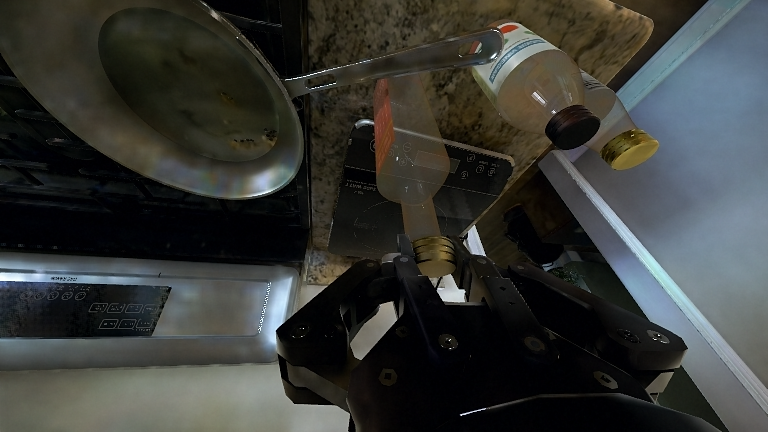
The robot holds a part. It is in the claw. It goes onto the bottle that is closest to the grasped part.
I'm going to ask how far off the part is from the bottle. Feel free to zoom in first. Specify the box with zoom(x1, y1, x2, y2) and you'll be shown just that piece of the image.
zoom(370, 210, 470, 310)
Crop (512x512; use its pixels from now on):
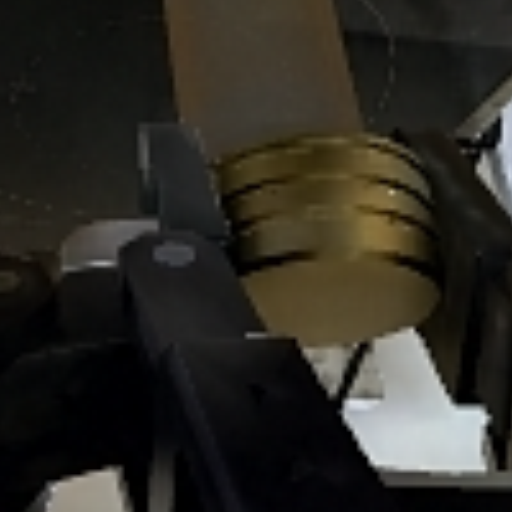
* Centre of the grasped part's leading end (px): [307, 188]
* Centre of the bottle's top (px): [274, 155]
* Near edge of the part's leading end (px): [297, 131]
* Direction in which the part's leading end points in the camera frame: [0.01, -0.82, 0.58]
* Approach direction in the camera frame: [-0.05, -0.79, 0.61]
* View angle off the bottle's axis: 59.8 degrees

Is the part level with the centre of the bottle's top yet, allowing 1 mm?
No
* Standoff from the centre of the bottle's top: 5.7 mm
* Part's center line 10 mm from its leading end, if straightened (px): [320, 256]
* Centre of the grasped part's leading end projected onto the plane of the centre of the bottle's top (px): [300, 152]
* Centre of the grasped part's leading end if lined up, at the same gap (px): [281, 192]

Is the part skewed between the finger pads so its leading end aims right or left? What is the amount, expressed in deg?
0.1 degrees left

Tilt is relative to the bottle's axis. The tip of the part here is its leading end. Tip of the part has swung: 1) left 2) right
2

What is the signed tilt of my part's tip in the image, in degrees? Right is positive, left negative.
3.7°

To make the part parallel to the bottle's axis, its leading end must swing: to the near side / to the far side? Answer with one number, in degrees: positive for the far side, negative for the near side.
1.3

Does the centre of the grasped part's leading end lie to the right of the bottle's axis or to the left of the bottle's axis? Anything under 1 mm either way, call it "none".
Right

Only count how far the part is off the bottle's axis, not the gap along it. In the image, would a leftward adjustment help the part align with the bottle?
Yes
